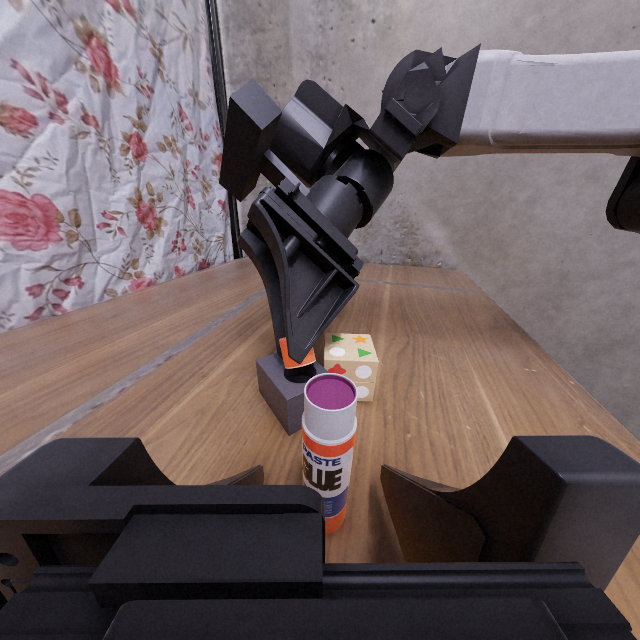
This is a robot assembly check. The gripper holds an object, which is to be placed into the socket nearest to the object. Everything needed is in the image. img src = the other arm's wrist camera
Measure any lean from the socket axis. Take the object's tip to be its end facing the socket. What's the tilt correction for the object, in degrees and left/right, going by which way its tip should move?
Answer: 11° left
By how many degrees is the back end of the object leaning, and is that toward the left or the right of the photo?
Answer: 11°, toward the left.
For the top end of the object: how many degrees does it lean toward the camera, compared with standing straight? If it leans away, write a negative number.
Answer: -27°
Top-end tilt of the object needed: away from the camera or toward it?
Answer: The top end needs tilting 27° toward the camera.
